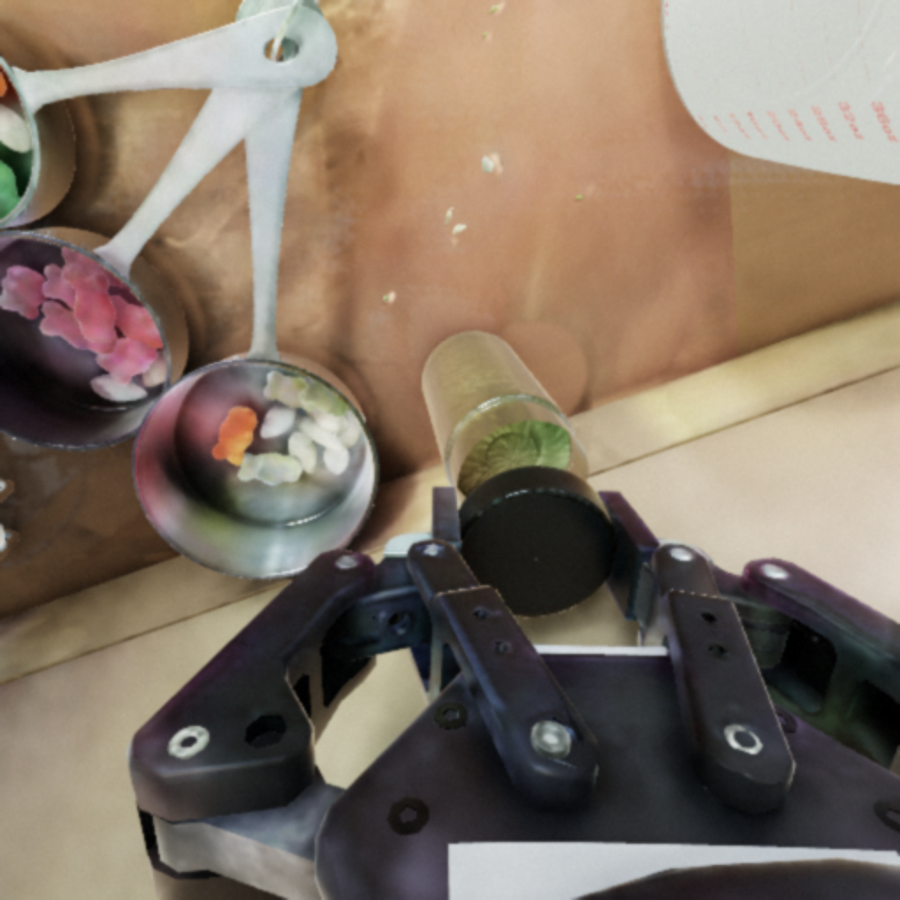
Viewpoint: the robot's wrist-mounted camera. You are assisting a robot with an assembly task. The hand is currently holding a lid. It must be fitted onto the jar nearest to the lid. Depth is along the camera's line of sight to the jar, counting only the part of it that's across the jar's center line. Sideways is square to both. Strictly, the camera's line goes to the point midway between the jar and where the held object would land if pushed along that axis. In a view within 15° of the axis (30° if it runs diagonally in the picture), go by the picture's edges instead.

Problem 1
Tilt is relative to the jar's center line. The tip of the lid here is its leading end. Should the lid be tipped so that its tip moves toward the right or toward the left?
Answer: Its tip should move toward the left.

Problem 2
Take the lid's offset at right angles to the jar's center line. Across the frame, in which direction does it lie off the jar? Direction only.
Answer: left

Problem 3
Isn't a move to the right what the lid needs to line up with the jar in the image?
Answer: Yes

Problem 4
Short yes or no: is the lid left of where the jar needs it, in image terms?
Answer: Yes

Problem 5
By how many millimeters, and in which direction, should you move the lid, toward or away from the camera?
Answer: 11 mm toward the camera
